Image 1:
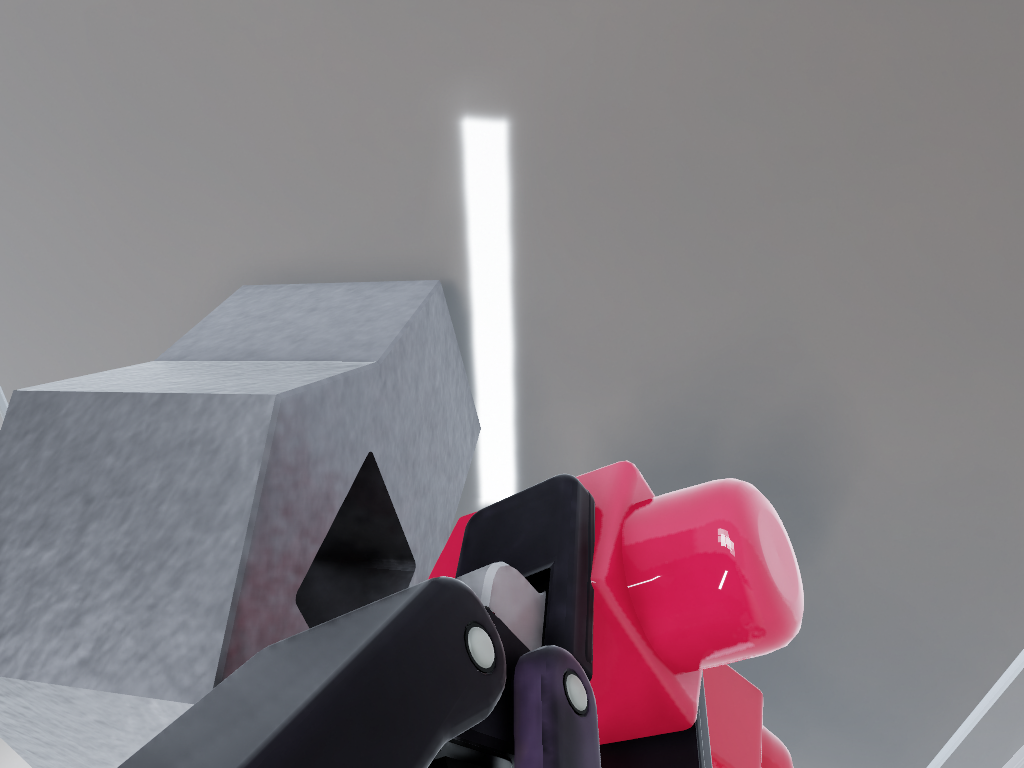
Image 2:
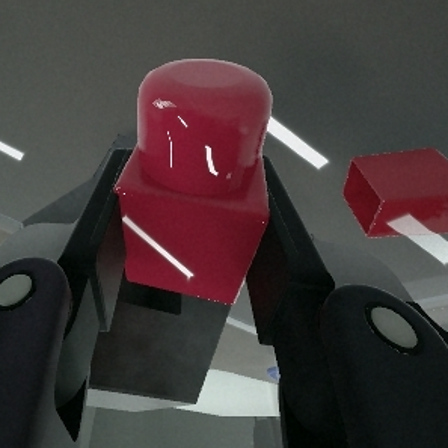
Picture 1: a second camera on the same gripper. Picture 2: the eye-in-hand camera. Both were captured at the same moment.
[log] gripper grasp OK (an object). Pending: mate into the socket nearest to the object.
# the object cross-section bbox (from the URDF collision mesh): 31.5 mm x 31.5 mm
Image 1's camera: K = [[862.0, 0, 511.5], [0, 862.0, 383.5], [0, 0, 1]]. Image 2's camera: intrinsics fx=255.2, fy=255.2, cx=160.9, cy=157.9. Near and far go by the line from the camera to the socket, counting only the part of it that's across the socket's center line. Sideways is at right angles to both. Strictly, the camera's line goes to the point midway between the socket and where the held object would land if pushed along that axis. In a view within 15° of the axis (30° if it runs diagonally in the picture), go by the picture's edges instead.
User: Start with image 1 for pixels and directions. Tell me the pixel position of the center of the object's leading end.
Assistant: [479, 633]
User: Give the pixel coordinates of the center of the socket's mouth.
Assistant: [364, 580]
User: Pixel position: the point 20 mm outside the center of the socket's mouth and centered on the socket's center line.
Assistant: [464, 588]
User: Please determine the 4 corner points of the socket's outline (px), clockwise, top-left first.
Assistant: [370, 448], [416, 565], [357, 715], [293, 599]
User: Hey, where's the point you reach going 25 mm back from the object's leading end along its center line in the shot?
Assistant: [596, 602]
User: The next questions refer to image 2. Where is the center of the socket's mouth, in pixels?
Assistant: [141, 256]
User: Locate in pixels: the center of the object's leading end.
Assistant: [186, 244]
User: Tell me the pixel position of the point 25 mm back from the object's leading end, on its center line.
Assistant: [192, 191]
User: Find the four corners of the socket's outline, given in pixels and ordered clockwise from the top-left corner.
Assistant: [108, 206], [182, 229], [181, 315], [84, 293]
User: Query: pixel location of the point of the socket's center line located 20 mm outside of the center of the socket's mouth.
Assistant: [163, 231]
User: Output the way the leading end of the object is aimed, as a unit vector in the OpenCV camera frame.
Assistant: [0.00, 0.79, 0.62]
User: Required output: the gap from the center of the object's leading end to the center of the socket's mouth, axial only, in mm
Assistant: 22
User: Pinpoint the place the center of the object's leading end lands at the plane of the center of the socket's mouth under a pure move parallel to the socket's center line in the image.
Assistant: [158, 271]
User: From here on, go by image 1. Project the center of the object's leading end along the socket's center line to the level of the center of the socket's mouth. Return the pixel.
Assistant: [368, 622]
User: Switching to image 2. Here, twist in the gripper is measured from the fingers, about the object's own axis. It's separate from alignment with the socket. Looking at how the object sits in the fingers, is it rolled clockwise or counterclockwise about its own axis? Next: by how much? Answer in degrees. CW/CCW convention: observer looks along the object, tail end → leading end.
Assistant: 8 degrees clockwise
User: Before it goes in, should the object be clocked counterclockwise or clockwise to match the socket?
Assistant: counterclockwise
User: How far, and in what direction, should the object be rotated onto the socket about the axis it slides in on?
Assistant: 10 degrees counterclockwise
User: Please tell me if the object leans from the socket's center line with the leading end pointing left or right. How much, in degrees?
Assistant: 22 degrees right
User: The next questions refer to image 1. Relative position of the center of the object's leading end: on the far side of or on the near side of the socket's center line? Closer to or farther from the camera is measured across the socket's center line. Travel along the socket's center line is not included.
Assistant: far side
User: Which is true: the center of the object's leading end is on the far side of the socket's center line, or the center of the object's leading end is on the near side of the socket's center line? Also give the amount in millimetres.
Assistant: 4 mm to the far side
